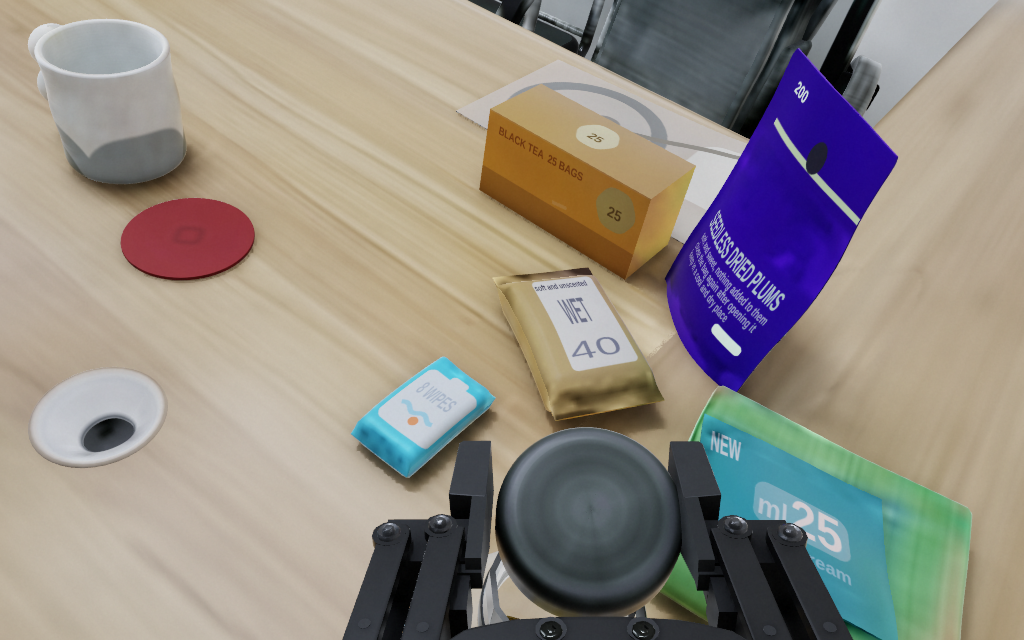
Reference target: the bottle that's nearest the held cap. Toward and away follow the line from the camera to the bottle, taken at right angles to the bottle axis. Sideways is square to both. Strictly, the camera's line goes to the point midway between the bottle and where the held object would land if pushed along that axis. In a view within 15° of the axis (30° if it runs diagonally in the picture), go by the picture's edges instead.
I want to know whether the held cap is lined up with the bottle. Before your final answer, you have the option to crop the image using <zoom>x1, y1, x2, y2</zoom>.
<zoom>390, 300, 730, 640</zoom>
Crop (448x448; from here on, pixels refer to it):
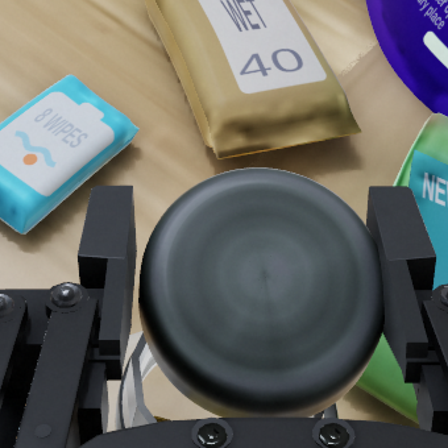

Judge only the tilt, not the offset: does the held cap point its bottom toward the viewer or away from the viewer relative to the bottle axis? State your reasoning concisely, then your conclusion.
If it were straight, the held cap would be seen about 33° from end-on
It's seen about 18° from end-on
Its top leans 33 - 18 = 15° toward the viewer, so its bottom points away from the viewer
=> away

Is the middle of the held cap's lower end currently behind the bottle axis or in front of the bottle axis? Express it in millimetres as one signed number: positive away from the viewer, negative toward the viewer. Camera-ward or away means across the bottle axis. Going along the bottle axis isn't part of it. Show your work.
Bottom at (258, 300), bottle at (230, 376)
Gap along the axis ≈ 14.4 mm
Pushed straight on, it lands at (242, 341)
Its miss has a component of 37.1 px away from the viewer
Scale that way ≈ 4.99 px/mm
Offset = 37.1 / 4.99 = 7.4 mm
=> 7.4

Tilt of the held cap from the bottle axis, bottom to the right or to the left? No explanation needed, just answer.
right

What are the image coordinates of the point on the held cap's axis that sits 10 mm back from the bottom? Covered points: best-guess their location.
(263, 281)

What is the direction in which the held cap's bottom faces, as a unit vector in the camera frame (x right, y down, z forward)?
[0.00, 0.53, 0.84]
